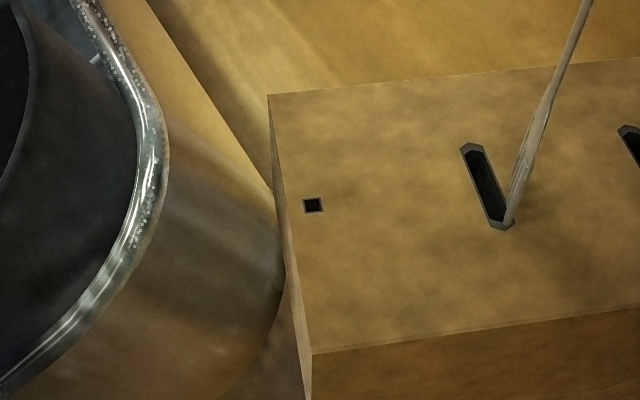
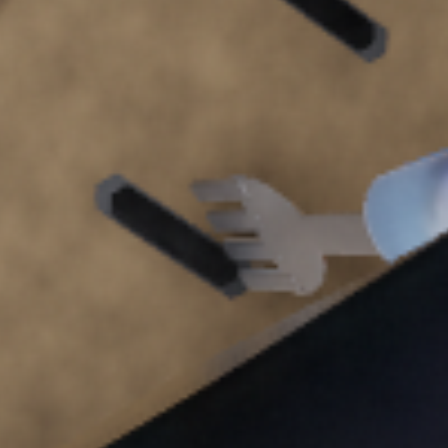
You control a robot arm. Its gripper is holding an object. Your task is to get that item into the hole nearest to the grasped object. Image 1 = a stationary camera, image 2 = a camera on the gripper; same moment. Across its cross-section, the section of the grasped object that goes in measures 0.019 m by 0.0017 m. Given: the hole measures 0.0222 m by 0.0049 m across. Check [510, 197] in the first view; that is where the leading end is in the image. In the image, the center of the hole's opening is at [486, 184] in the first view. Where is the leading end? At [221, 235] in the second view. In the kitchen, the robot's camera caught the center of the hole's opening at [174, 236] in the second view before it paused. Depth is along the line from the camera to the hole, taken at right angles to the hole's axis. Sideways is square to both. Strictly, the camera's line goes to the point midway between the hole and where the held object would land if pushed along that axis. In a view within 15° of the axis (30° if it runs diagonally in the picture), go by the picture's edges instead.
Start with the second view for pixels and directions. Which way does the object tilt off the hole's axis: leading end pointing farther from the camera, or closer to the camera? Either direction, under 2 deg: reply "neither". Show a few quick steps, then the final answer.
Leading end at [221, 235]
50 mm back along its center line: [371, 231]
If it were straight, that would be at [366, 233]
The difference has a component of 5.1 px farther from the camera
At about 7.61 px/mm, that's 5.1 / 7.61 = 0.7 mm
Its rear end leans asin(0.7 / 50) = 1° that way, so its leading end points closer to the camera
Answer: neither
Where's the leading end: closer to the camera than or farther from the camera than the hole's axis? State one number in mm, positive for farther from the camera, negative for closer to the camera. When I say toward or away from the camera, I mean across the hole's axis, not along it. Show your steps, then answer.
The second view: leading end at [221, 235], hole at [174, 236]
The first view: leading end at [510, 197], hole at [486, 184]
Let g be the gap along the axis, d the offset away from the second view's camera, and s the offset downward in the second view
s ≈ -0.3 mm
In the second view it looks 6.6 mm out along the axis: 0.33 g + 0.95 d = 6.6
In the first view it looks -1.2 mm out along the axis: 0.67 g - 0.32 d - 0.67 s = -1.2
Solving: g = 1.1 mm, d = 6.6 mm
Answer: 6.6
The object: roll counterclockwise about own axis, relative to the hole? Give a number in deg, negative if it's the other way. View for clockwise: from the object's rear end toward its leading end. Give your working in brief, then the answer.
Across its leading end, its midline runs from [191, 181] to [251, 287]
Matched to the hole, that would run from [172, 201] to [269, 267]
So it's rolled about 27° clockwise
Answer: -27
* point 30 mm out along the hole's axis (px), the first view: [517, 87]
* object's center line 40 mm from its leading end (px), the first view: [565, 60]
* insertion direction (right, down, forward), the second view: [-0.53, 0.15, 0.84]
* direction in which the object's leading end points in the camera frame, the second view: [-0.54, 0.15, 0.83]
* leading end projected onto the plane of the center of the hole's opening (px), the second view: [218, 235]
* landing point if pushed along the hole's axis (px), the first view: [509, 200]
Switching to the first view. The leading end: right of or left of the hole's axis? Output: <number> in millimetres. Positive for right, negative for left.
6.1
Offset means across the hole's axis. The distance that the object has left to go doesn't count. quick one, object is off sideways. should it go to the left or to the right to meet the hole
to the left
